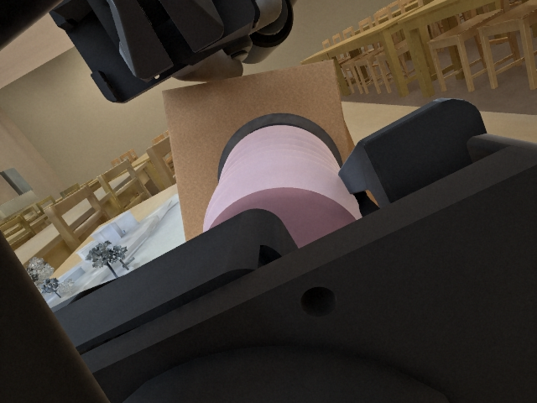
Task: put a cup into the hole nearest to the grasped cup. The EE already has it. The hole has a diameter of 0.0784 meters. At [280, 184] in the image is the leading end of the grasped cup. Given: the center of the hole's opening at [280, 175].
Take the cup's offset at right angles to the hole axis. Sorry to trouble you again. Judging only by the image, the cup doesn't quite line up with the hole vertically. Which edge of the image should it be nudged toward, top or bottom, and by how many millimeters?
Top, 8.4 mm

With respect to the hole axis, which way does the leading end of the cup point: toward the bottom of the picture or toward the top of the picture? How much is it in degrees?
Up, 22°

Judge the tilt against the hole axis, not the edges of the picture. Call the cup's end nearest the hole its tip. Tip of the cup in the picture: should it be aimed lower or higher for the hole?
lower
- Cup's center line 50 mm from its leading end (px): [279, 214]
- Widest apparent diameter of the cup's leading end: 117 px
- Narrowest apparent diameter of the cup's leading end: 111 px
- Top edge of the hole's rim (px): [280, 122]
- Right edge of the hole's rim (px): [333, 175]
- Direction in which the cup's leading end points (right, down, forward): [0.04, -0.36, 0.93]
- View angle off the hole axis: 6°

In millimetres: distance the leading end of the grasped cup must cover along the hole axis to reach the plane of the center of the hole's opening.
Can't tell exactly from nearly end-on: about 14 to 38 mm. A look from the side would help.
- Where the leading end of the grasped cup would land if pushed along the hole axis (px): [280, 187]
